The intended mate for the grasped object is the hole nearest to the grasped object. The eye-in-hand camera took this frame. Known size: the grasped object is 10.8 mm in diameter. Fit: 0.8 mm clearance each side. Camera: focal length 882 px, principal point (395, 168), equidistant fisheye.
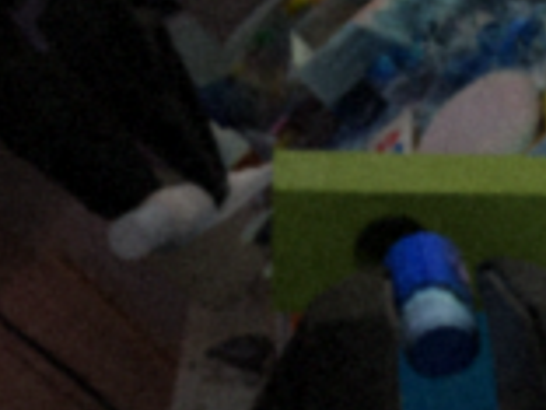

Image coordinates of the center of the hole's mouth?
(393, 252)

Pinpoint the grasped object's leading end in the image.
(422, 267)

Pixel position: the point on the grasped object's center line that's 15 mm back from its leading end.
(438, 331)

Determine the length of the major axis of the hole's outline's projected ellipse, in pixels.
81 px

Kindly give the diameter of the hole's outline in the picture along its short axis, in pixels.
72 px

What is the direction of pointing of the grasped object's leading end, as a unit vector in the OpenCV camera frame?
[-0.10, -0.41, 0.91]

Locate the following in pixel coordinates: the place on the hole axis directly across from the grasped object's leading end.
(409, 313)

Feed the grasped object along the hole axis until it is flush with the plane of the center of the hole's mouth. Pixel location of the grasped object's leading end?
(405, 210)

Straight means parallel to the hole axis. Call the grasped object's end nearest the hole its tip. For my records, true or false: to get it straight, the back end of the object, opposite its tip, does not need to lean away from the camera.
True

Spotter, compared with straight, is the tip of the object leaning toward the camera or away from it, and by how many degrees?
Toward the camera, 3.4°

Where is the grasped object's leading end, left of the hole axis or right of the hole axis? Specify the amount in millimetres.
right, 3 mm

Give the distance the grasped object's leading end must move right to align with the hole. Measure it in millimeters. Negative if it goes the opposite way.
-3

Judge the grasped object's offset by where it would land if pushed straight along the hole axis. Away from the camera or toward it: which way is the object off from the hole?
toward

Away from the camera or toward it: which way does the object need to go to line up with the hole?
away
